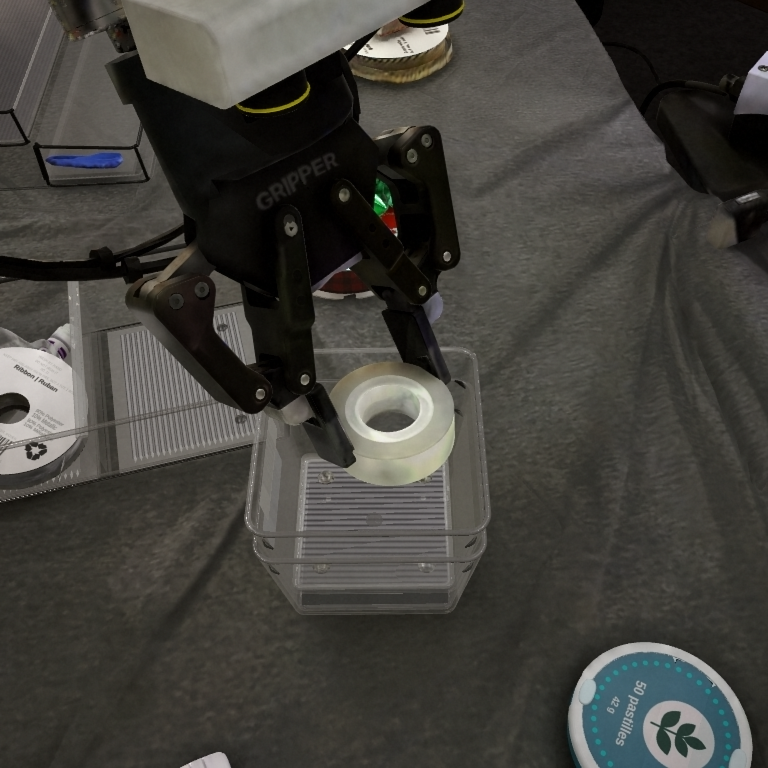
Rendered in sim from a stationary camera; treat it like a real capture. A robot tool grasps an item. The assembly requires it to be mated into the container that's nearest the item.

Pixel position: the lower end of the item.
(392, 435)
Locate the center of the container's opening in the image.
(368, 433)
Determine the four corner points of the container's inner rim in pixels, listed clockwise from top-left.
(268, 352), (472, 349), (487, 528), (247, 531)
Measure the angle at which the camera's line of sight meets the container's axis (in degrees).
36°
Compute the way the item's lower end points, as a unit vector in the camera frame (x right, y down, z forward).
[0.06, 0.67, 0.74]
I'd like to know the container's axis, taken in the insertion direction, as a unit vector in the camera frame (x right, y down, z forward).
[0.03, 0.63, 0.77]
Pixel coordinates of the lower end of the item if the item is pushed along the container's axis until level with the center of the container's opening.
(392, 438)
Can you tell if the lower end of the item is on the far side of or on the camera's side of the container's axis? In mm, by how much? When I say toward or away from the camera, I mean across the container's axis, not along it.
Camera's side, 3.2 mm
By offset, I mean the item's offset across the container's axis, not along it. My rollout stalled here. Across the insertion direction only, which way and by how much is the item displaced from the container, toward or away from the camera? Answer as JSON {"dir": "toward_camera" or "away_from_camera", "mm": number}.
{"dir": "toward_camera", "mm": 3.2}
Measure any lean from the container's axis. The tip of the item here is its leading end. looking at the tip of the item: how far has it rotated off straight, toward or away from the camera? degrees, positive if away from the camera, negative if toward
-3°
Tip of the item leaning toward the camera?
Yes
